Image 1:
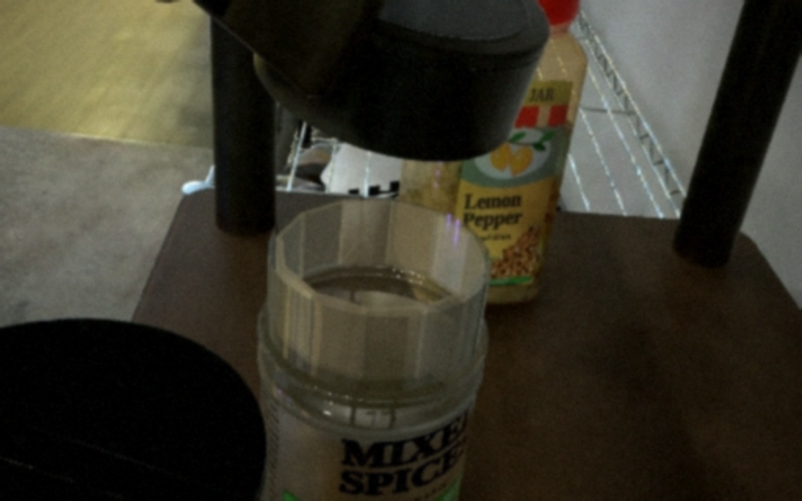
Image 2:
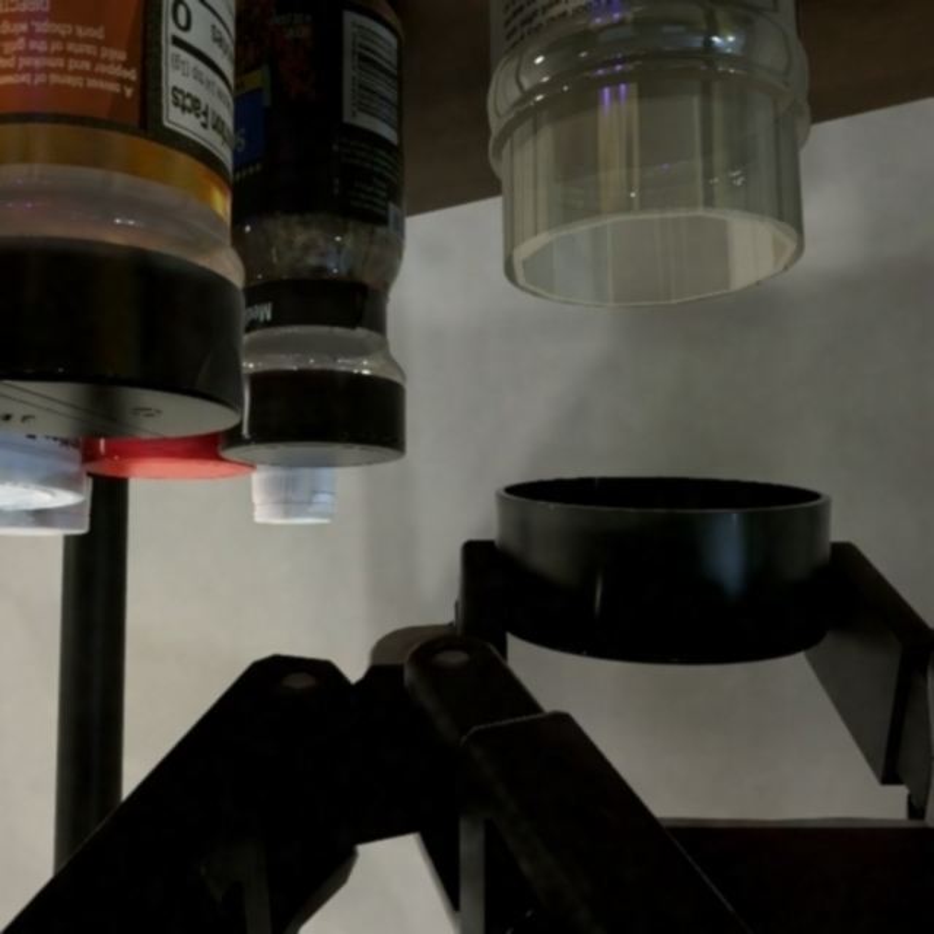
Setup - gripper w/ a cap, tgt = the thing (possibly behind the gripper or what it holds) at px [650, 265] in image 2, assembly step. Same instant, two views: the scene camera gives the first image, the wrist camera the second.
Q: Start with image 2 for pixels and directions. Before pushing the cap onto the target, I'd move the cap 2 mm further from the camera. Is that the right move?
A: No. Tilt the cap's rear end 3 degrees to the right and 12 degrees nearer to the camera, pivoting on its leading end. Then make that move, and guide it straight on.
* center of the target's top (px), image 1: [380, 249]
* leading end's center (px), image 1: [386, 84]
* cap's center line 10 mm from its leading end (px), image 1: [399, 40]
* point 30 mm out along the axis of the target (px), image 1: [391, 128]
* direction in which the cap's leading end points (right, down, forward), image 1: [-0.27, 0.76, 0.60]
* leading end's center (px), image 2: [657, 490]
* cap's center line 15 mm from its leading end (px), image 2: [656, 580]
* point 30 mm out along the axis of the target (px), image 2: [657, 436]
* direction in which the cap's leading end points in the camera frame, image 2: [0.00, -1.00, -0.08]
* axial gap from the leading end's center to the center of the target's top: 39 mm
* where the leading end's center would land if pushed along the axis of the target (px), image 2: [648, 262]
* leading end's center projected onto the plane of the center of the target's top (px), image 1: [372, 248]
